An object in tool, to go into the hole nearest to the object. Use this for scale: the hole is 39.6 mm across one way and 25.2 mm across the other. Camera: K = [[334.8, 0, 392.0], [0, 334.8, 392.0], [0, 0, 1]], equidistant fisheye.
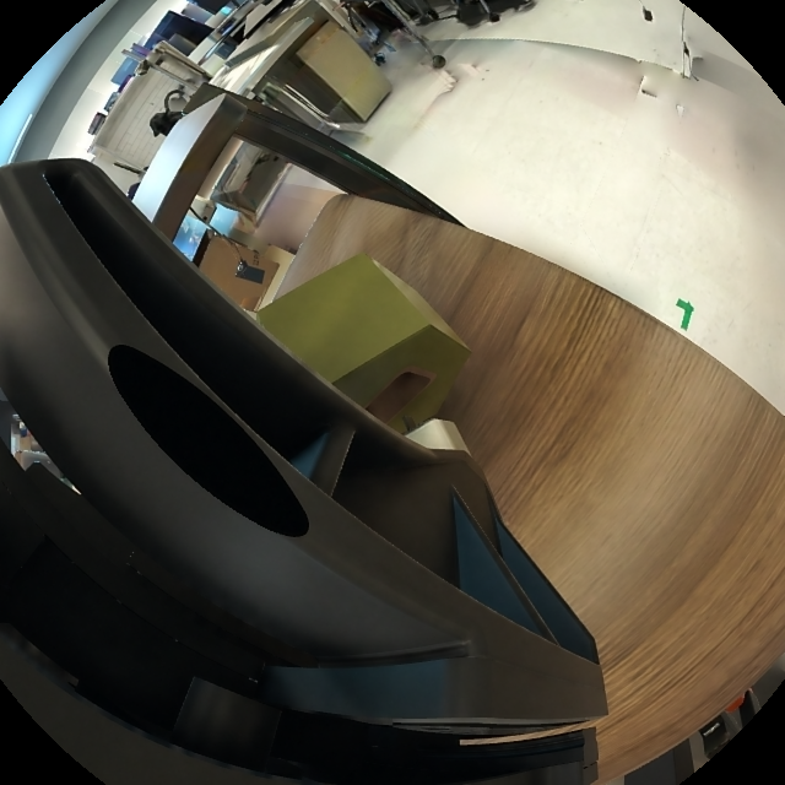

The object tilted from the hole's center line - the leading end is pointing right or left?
right

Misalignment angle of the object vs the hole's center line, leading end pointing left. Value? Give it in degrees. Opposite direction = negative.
-9
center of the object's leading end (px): x=394, y=425
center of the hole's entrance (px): x=384, y=409
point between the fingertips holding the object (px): x=421, y=486
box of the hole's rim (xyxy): [332, 370, 433, 441]
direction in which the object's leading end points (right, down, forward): [-0.40, -0.82, 0.41]
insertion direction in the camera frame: [-0.54, -0.75, 0.38]
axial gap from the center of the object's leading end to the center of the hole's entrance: 8 mm
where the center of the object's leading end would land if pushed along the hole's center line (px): x=383, y=409
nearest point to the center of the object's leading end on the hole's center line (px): x=395, y=425
